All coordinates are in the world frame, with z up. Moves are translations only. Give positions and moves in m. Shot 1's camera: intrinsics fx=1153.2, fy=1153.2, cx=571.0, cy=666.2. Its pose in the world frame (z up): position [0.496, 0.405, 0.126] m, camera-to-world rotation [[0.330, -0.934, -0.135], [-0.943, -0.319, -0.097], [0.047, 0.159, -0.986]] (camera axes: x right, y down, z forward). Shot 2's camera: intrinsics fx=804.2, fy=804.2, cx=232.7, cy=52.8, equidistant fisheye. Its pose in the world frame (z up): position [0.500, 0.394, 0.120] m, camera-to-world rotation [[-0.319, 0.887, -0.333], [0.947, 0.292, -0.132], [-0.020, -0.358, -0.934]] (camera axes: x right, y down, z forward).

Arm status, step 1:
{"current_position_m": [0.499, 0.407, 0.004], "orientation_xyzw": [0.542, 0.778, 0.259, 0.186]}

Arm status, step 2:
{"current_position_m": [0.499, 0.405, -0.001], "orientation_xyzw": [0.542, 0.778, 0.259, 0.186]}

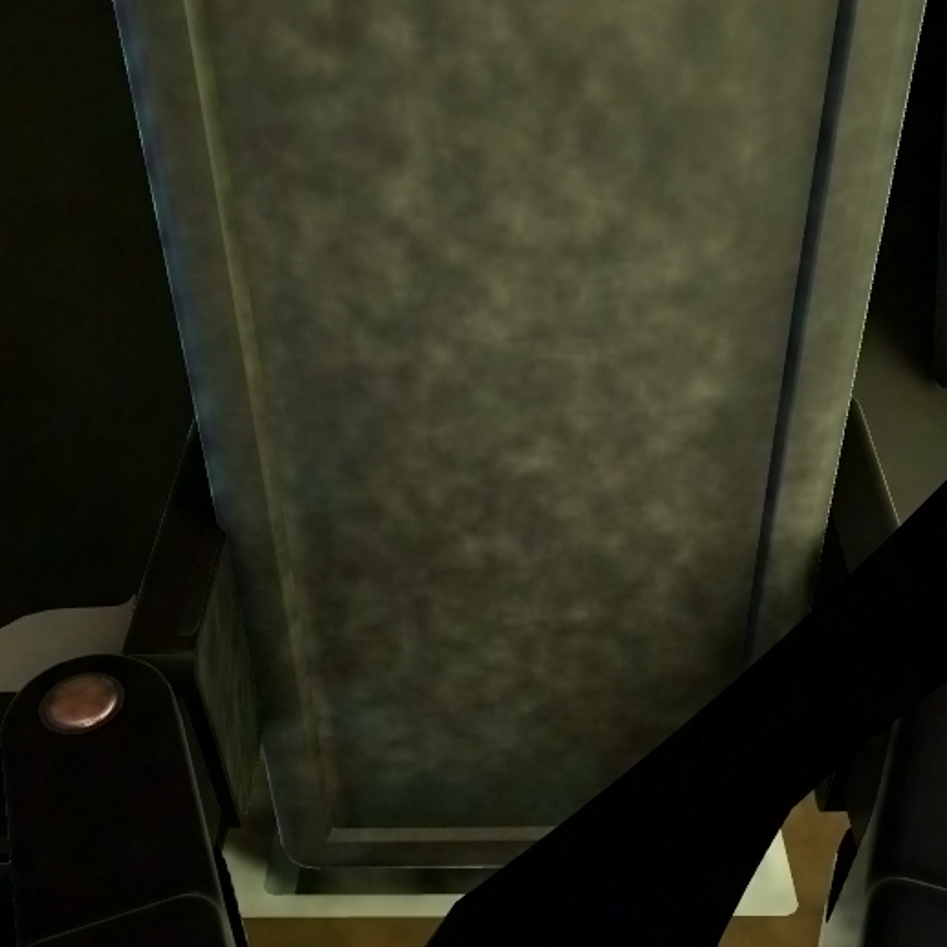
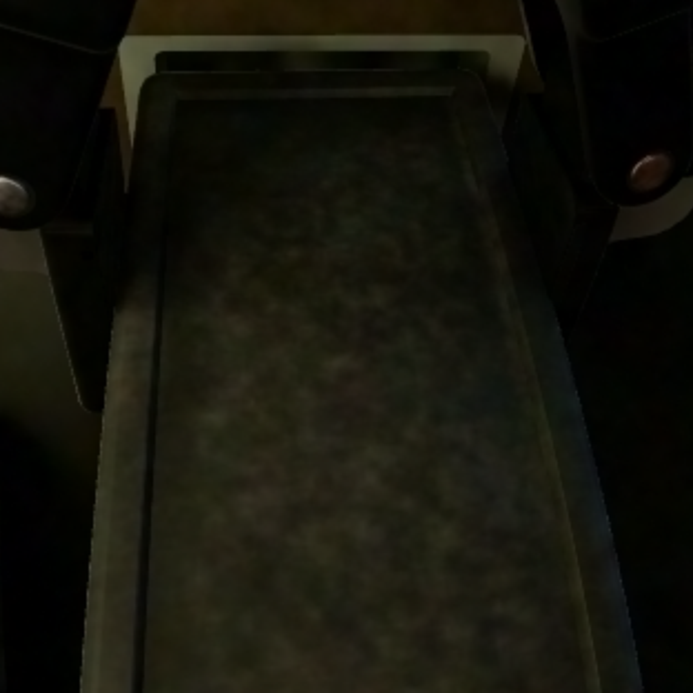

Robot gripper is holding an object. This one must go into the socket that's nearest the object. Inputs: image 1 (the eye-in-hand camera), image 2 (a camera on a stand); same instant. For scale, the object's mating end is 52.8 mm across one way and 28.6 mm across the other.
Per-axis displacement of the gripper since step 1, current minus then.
[0.000, -0.002, -0.005]

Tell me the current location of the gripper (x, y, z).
[0.499, 0.405, -0.001]

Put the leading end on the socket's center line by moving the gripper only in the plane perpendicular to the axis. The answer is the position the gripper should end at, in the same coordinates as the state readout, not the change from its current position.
[0.499, 0.407, -0.001]
